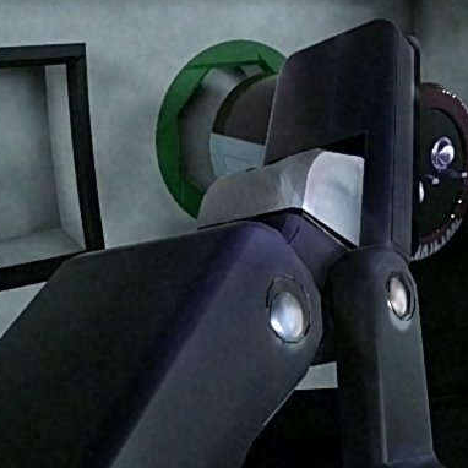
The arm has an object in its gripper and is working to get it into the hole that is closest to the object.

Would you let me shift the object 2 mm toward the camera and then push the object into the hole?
Yes. It's already straight, so go ahead.

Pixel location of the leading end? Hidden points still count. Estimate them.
(265,139)

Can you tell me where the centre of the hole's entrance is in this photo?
(242,135)

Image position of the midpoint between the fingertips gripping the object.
(396,110)

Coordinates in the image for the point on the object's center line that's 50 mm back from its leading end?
(448,177)

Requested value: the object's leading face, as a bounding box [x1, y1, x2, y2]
[206, 71, 317, 206]

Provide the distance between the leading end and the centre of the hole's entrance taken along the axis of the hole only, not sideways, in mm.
7 mm

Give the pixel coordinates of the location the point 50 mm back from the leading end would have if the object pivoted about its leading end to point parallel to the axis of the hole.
(448,174)

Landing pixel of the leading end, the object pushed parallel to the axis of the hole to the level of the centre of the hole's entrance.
(248,136)
